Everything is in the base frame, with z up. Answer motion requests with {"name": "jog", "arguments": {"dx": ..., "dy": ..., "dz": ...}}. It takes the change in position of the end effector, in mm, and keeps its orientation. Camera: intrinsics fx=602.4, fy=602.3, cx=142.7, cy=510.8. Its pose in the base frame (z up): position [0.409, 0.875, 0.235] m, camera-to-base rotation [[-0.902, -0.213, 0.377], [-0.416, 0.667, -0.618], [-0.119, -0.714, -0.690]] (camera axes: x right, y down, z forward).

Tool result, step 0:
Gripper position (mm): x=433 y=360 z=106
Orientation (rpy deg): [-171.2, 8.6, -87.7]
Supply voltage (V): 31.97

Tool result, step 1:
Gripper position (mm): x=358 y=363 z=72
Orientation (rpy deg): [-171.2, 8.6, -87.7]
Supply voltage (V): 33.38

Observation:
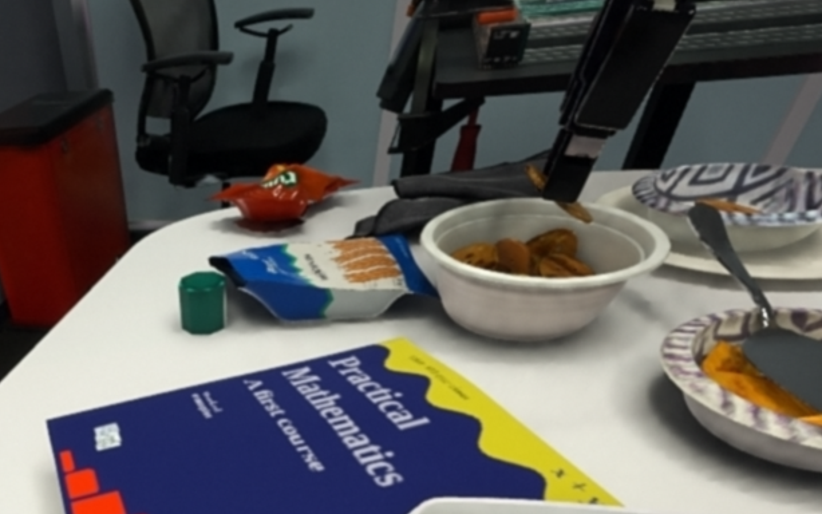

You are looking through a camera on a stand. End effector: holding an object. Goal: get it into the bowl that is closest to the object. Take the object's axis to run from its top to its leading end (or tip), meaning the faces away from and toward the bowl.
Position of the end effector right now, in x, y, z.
x=358 y=363 z=72
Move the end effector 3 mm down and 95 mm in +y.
{"name": "jog", "arguments": {"dx": 0, "dy": 95, "dz": -3}}
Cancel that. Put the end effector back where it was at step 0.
{"name": "jog", "arguments": {"dx": 75, "dy": -3, "dz": 34}}
